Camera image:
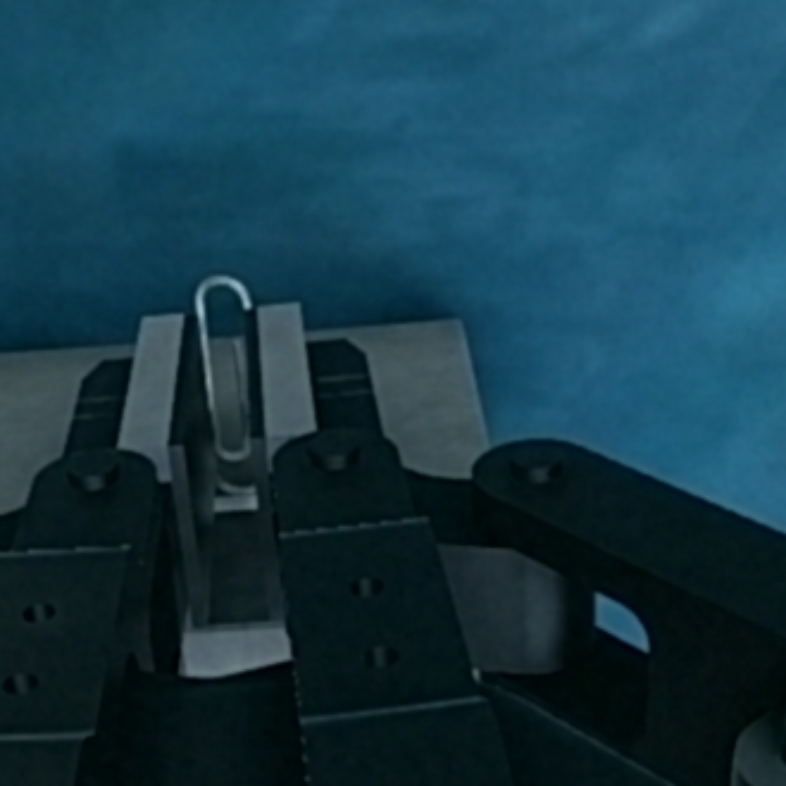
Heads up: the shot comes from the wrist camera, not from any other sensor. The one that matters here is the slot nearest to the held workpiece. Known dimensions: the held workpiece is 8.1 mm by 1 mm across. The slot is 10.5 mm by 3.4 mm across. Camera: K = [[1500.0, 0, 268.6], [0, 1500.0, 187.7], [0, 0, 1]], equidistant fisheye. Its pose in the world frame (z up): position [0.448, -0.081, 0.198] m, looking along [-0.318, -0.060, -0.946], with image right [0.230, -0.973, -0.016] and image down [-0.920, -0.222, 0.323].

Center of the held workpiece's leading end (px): [240, 494]
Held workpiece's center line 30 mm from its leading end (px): [217, 276]
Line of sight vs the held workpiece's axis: 61°
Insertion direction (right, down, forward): [0.10, 0.94, 0.32]
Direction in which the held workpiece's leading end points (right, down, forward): [0.09, 0.95, 0.30]
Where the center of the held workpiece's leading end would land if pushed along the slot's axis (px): [241, 501]
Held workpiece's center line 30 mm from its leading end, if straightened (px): [214, 278]
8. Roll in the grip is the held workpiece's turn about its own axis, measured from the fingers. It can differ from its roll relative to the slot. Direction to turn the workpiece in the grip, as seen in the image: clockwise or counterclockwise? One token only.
counterclockwise
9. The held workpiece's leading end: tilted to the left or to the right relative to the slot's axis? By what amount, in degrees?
Left, 1°
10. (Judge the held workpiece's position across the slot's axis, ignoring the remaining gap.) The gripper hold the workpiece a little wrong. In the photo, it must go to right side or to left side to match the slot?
Left side
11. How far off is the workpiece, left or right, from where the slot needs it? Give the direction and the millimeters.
2 mm right
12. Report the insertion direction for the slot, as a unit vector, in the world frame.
[-0.95, -0.32, 0.00]
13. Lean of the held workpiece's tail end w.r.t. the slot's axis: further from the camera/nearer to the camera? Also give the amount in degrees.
Further, 1°
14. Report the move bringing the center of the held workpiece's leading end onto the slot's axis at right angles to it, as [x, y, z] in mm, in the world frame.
[-0.5, 1.4, 0.2]
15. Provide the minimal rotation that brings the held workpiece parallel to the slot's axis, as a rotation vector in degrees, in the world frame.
[0, -1, 1]
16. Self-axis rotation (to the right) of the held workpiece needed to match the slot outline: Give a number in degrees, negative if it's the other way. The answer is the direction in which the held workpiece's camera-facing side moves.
+13
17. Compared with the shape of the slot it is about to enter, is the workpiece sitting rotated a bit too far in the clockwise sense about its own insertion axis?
Yes
